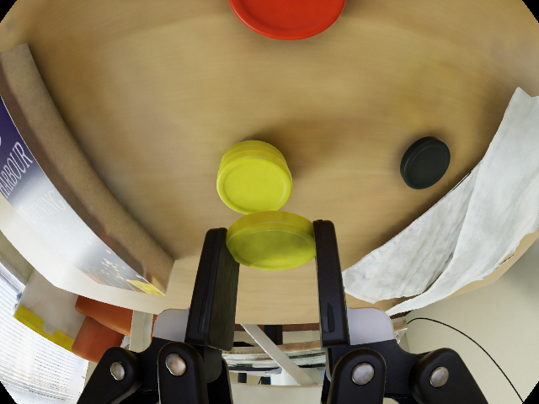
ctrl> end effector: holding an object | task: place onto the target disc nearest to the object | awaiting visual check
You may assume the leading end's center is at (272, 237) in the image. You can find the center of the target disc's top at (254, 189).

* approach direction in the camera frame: [0.00, -0.67, 0.74]
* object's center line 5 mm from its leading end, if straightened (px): (272, 249)

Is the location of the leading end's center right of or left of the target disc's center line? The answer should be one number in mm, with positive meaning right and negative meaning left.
7.6

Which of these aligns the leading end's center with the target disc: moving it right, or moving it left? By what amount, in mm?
left, 7.6 mm

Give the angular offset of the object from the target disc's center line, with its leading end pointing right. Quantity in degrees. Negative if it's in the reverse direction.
0

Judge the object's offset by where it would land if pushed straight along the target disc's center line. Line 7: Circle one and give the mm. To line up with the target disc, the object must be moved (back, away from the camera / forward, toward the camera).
Forward, toward the camera, 2.3 mm

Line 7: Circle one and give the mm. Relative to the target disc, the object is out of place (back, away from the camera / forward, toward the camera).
Back, away from the camera, 2.3 mm
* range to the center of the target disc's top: 9.2 cm
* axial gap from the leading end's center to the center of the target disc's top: 22.9 mm

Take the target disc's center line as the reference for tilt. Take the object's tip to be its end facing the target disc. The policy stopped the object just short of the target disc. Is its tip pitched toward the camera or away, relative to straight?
Its tip is pitched toward the camera.
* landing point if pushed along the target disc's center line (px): (272, 194)
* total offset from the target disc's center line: 7.9 mm
